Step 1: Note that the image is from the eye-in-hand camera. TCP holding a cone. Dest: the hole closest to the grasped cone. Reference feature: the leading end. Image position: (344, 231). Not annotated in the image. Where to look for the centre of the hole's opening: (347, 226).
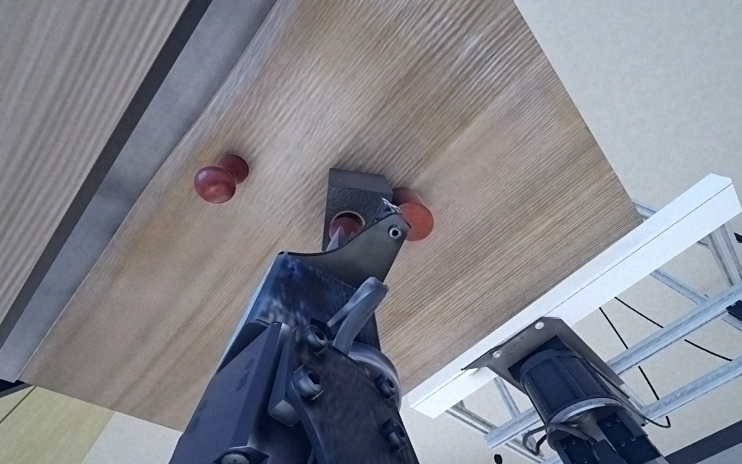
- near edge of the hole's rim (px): (347, 212)
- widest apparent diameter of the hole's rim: 31 px
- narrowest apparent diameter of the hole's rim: 28 px
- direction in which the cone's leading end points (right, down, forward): [-0.11, -0.33, 0.94]
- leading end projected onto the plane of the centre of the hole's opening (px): (344, 229)
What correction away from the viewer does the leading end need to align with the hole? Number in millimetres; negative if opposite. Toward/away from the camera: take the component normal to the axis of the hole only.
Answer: -2.0
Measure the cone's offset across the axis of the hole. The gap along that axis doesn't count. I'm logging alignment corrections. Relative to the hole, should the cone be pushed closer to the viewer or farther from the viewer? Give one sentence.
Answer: It should be pushed closer to the viewer.
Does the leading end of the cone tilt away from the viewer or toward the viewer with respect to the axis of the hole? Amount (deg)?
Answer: away, 8 deg
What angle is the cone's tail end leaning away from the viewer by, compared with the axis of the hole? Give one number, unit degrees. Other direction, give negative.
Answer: -8
